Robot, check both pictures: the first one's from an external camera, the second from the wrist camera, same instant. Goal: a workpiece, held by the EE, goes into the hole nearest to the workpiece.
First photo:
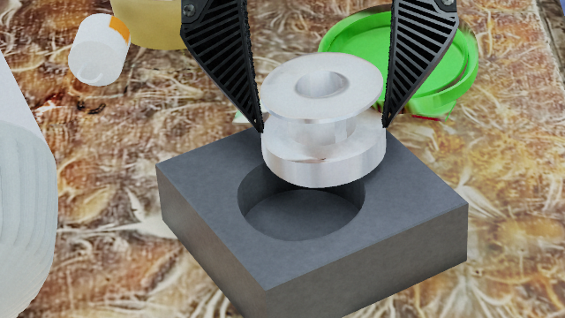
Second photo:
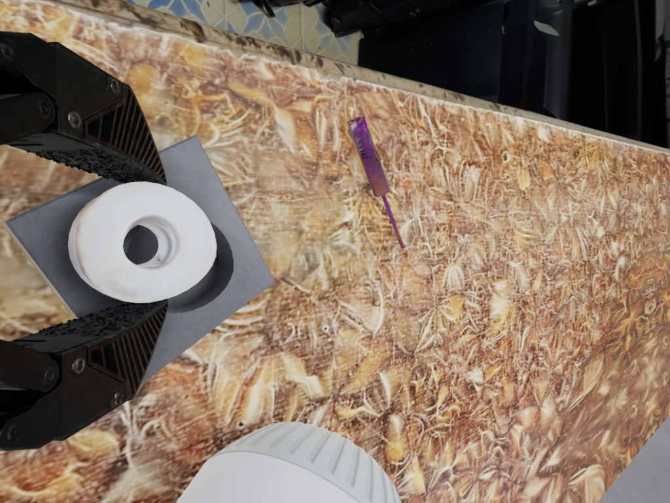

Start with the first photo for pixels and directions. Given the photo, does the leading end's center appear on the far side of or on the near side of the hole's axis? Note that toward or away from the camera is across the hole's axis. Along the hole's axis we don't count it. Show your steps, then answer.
The first photo: leading end at (321, 149), hole at (298, 196)
The second photo: leading end at (137, 245), hole at (184, 263)
Let g be the gap along the axis, d the offset away from the first photo's camera, and s the offset to the right in the first photo
s ≈ 10.2 mm
In the first photo it looks 18.4 mm out along the axis: 0.78 g + 0.63 d - 0.01 s = 18.4
In the second photo it looks -21.4 mm out along the axis: 0.35 g - 0.93 d - 0.14 s = -21.4
Solving: g = 4.9 mm, d = 23.3 mm
=> Far side
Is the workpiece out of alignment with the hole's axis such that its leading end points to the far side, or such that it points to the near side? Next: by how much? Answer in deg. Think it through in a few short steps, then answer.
Leading end at (321, 149)
30 mm back along its center line: (318, 86)
If it were straight, that would be at (318, 89)
The difference has a component of 3.0 px to the far side
At about 1.44 px/mm, that's 3.0 / 1.44 = 2.1 mm
Its tail end leans asin(2.1 / 30) = 4° that way, so its leading end points to the near side
=> Near side, 4 deg
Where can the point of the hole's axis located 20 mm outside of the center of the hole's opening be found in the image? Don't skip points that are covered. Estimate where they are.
(296, 156)
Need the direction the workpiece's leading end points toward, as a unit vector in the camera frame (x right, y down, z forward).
[0.05, 0.83, 0.55]
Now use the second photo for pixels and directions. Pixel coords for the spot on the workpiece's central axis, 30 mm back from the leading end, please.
(152, 245)
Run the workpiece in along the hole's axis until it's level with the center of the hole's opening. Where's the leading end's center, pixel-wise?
(134, 245)
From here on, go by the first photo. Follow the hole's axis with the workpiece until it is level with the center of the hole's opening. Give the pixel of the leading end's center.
(322, 159)
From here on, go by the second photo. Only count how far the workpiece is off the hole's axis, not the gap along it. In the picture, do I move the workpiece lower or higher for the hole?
Move it lower in the picture.
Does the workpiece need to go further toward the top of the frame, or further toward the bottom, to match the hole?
Further toward the bottom
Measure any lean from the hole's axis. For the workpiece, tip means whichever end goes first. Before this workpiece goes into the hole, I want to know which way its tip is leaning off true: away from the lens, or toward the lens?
Away from the lens
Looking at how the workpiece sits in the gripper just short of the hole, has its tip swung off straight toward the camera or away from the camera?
Its tip has swung 4° away from the camera.
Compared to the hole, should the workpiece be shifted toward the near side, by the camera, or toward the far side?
Toward the far side, 24.2 mm.
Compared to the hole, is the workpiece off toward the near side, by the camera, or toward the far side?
Toward the near side, 24.2 mm.
